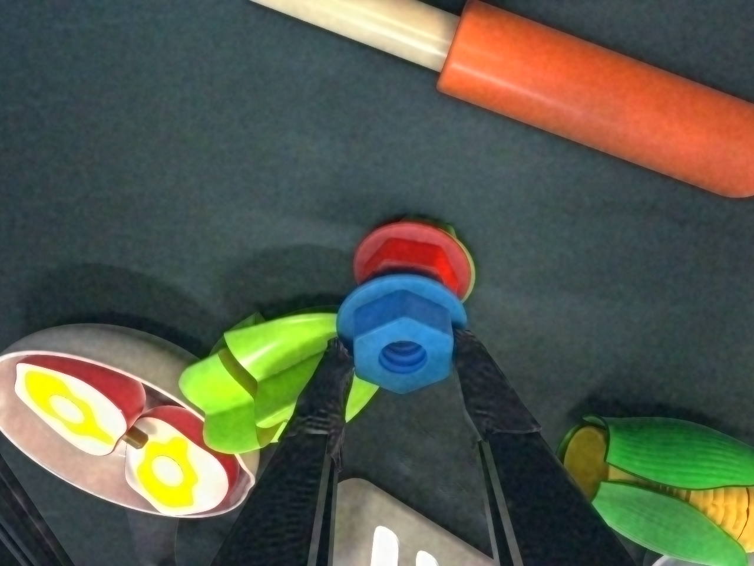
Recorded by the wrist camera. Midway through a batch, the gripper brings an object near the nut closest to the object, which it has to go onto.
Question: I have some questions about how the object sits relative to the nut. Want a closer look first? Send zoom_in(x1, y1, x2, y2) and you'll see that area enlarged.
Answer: zoom_in(280, 210, 510, 440)
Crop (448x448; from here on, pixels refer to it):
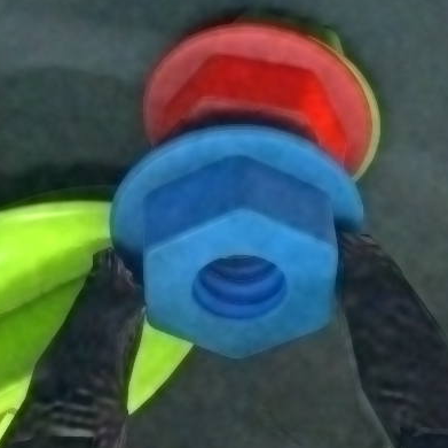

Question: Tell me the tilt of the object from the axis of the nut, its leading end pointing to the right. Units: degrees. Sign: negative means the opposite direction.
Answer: -11

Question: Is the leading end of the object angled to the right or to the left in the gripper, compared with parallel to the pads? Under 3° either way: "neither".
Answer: neither

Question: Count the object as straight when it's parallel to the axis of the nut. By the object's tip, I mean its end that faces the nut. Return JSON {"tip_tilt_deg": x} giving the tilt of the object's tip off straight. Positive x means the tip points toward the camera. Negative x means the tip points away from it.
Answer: {"tip_tilt_deg": -2}

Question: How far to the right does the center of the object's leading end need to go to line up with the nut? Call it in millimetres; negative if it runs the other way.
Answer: -0.5

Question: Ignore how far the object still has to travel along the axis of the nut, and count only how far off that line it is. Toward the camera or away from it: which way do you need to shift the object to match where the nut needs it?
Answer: Toward

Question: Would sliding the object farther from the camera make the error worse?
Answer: Yes
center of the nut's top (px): (243, 173)
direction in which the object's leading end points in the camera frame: [-0.01, -0.62, 0.79]
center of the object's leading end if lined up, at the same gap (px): (235, 206)
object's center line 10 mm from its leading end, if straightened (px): (223, 272)
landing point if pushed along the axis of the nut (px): (243, 187)
